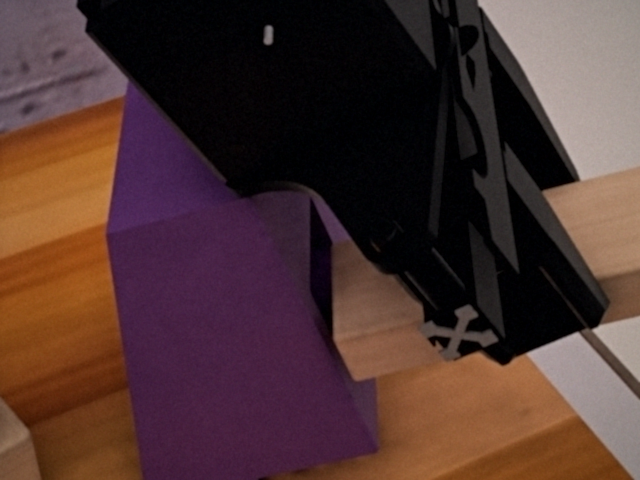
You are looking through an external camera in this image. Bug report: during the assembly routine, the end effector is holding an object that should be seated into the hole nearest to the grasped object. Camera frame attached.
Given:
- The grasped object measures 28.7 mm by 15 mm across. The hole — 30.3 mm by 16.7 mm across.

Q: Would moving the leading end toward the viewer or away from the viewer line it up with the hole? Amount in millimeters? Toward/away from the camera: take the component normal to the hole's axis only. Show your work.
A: Leading end at (341, 311), hole at (322, 266)
Gap along the axis ≈ 3.4 mm
Pushed straight in, it lands at (326, 315)
Its miss has a component of 7.3 px toward the viewer
Scale that way ≈ 1.05 px/mm
Offset = 7.3 / 1.05 = 7.0 mm
So: 7.0 mm away

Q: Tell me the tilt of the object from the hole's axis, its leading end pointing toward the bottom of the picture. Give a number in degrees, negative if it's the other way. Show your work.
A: Leading end at (341, 311)
50 mm back along its center line: (569, 257)
If it were straight, that would be at (569, 257)
The difference has a component of 0.8 px toward the top of the picture
At about 4.8 px/mm, that's 0.8 / 4.8 = 0.2 mm
Its tail end leans asin(0.2 / 50) = 0° that way
So: 0
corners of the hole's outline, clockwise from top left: (310, 194), (333, 244), (335, 341), (309, 291)
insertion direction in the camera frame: [-0.95, 0.24, 0.23]
